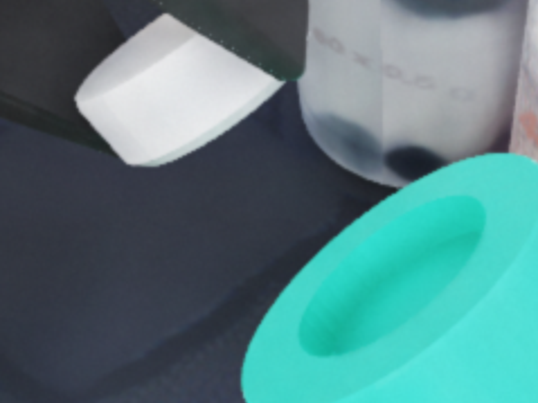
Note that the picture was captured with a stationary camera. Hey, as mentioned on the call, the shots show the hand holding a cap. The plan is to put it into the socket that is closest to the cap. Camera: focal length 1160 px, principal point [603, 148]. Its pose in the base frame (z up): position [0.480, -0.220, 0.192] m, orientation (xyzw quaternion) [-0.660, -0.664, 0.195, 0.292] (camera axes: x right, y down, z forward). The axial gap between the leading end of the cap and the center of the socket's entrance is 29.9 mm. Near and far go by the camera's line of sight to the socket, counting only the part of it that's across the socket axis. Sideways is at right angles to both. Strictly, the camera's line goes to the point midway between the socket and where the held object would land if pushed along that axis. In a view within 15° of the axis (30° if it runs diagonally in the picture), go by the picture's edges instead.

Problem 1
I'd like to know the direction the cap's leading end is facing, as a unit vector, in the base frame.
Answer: [0.33, 0.58, -0.74]
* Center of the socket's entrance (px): [391, 271]
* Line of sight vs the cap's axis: 78 degrees
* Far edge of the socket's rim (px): [364, 240]

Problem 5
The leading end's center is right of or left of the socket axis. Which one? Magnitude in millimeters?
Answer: 2.5 mm left

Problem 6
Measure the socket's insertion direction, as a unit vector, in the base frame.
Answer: [0.33, 0.60, -0.73]

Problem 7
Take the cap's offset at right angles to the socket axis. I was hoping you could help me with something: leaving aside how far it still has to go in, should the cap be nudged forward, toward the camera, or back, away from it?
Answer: forward
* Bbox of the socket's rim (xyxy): [298, 195, 485, 356]

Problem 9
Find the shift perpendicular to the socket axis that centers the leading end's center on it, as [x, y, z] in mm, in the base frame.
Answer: [1.9, 3.2, 3.5]
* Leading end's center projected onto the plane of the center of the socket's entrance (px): [368, 273]
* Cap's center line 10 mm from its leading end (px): [173, 37]
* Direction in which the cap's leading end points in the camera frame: [0.50, 0.76, 0.42]
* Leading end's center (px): [225, 102]
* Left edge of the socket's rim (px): [299, 346]

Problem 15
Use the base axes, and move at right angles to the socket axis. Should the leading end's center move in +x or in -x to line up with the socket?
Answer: +x
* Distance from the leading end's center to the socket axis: 5.1 mm
